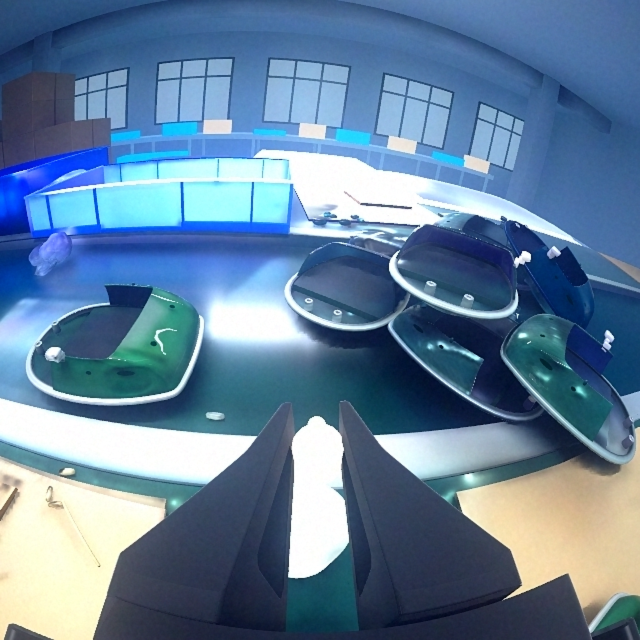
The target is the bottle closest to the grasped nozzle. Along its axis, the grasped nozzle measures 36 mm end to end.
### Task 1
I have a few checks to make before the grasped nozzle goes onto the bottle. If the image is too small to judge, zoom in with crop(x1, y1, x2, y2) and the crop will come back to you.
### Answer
crop(210, 330, 410, 530)
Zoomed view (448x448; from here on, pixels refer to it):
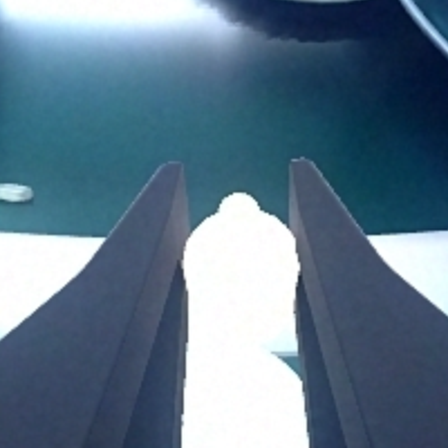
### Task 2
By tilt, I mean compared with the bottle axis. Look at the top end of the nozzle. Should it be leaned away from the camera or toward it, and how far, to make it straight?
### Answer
Away from the camera, 13 degrees
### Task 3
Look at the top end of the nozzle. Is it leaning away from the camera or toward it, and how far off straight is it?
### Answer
Toward the camera, 13 degrees
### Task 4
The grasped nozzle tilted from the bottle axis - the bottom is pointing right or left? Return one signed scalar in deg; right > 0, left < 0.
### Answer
6
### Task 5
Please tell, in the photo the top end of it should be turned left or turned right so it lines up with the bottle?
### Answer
right
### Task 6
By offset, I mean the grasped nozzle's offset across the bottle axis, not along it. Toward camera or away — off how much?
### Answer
9 mm away from the camera.
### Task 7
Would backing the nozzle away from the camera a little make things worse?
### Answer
Yes
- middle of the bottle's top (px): (222, 384)
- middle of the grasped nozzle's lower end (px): (242, 297)
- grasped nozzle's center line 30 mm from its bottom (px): (233, 225)
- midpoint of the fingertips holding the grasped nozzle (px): (237, 190)
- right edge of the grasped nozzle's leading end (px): (295, 306)
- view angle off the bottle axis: 23°
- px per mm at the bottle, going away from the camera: 5.0
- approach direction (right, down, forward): [-0.12, 0.82, 0.57]
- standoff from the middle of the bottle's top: 18 mm
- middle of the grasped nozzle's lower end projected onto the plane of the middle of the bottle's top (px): (231, 343)
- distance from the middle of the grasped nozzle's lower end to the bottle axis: 9 mm
